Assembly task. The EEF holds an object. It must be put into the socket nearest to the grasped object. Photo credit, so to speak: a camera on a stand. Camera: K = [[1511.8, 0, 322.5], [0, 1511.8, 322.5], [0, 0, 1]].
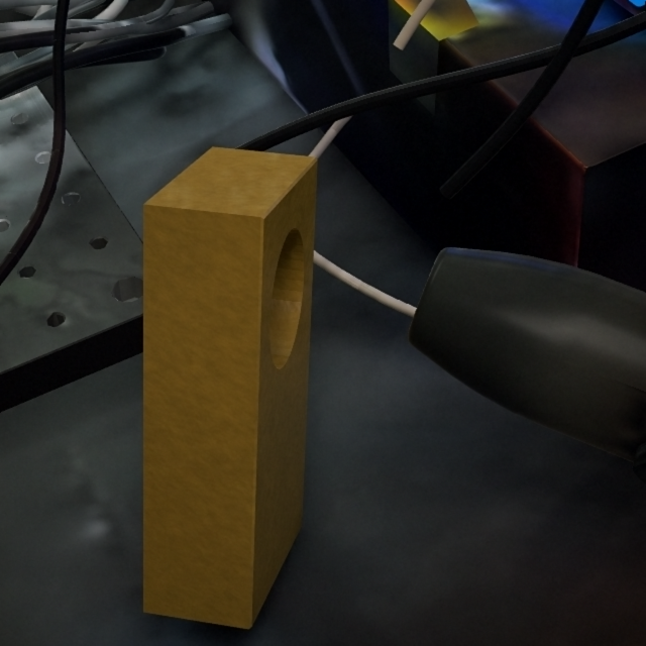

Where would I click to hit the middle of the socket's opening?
(287, 298)

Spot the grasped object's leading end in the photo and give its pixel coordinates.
(423, 293)

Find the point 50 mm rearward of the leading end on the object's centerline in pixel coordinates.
(618, 368)

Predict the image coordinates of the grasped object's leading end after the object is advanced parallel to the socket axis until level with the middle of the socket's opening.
(284, 277)

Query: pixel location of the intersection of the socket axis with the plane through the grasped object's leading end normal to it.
(424, 314)

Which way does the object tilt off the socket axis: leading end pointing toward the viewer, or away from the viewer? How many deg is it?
toward, 6°

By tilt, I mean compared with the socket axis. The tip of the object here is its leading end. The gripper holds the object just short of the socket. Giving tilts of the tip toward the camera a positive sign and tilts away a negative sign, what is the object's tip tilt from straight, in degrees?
+6°

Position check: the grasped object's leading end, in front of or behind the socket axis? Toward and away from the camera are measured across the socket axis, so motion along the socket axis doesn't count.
in front

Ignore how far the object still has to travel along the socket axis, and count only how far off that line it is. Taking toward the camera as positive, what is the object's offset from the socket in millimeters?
6.2 mm

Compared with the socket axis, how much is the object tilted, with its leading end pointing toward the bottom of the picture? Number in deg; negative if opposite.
-14
